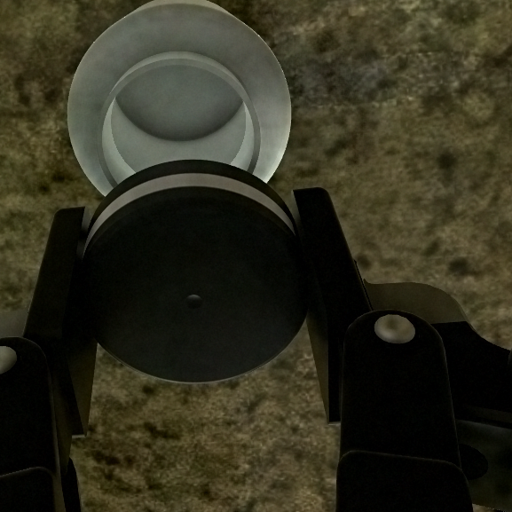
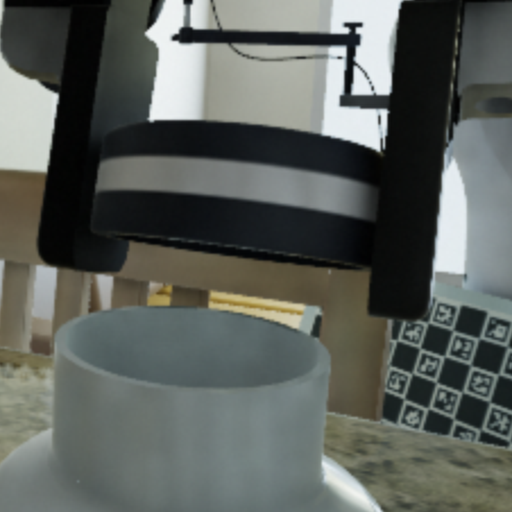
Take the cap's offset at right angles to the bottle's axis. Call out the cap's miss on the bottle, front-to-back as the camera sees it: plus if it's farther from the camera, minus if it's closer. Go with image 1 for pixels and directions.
+19.6 mm

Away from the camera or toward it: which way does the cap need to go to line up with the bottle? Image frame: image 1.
toward

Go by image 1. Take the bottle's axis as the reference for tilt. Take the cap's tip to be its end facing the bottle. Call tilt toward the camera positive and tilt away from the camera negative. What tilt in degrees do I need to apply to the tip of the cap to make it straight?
-14°

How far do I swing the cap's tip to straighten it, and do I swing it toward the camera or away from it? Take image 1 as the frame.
14°, away from the camera

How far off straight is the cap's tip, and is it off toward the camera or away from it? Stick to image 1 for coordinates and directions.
14°, toward the camera

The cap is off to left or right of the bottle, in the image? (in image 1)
Right

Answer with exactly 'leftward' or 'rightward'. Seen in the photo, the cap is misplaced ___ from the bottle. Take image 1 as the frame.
rightward

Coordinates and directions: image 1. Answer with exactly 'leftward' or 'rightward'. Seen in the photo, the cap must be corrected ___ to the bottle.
leftward
